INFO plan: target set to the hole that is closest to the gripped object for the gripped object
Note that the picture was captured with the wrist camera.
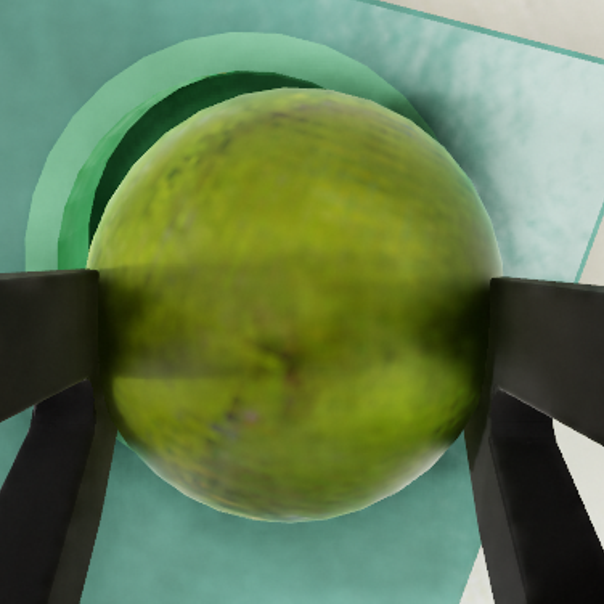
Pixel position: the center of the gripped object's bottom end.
(290, 304)
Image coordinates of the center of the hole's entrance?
(242, 272)
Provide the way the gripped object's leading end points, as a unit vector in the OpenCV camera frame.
[0.09, -0.31, 0.95]
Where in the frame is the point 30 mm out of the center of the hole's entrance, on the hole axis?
(204, 355)
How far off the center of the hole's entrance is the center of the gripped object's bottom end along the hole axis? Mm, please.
9.1 mm
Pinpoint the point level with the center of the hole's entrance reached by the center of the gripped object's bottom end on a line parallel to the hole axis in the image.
(294, 283)
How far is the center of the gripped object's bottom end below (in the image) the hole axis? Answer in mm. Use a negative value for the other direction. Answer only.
1.1
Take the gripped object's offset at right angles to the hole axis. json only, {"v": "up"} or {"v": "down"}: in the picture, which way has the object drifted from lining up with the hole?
{"v": "down"}
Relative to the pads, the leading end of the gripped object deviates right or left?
Right
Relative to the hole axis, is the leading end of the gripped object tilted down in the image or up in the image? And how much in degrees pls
Up, 3.0 deg
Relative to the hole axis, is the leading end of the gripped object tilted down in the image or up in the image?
Up
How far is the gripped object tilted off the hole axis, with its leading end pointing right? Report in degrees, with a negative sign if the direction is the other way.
-0.4
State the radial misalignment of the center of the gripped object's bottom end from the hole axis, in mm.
6.4 mm
